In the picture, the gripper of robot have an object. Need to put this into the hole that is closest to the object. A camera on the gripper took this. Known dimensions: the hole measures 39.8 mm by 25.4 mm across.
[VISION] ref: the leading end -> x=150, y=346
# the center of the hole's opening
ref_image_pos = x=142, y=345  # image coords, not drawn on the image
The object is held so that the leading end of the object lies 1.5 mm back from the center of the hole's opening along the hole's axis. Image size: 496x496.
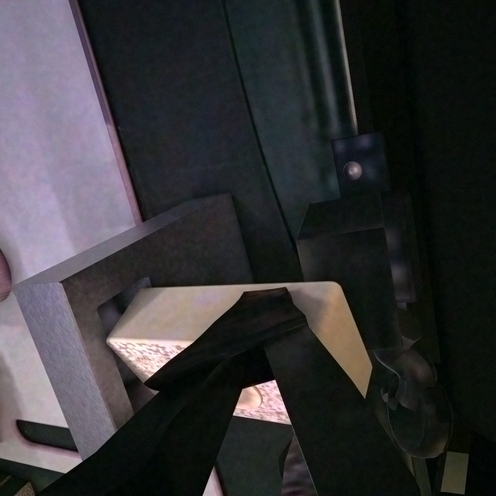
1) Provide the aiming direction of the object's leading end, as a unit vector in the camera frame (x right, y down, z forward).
[-0.84, 0.07, 0.54]
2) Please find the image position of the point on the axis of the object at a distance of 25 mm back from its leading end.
x=210, y=349
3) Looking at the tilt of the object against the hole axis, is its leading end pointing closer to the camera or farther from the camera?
farther
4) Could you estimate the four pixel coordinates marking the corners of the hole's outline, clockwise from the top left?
x=95, y=307, x=147, y=274, x=181, y=376, x=136, y=420
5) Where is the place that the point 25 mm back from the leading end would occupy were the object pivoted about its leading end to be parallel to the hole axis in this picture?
x=212, y=347
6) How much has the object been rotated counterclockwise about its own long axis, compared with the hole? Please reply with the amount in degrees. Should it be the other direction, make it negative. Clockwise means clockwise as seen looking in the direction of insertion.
22.9
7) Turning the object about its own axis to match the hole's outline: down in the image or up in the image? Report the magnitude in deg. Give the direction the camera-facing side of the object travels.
22.9° up
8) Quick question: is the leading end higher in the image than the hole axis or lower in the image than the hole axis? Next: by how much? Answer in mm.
1 mm lower
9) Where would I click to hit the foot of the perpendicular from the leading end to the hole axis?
x=146, y=345
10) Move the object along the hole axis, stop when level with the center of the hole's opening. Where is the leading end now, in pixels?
x=146, y=346
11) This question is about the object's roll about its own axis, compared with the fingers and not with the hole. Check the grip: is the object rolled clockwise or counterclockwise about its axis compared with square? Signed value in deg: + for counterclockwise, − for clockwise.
8.0
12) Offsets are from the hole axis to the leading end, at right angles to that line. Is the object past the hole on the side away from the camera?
Yes
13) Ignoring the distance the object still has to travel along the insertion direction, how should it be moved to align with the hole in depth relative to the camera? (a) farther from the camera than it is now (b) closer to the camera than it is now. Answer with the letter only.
b
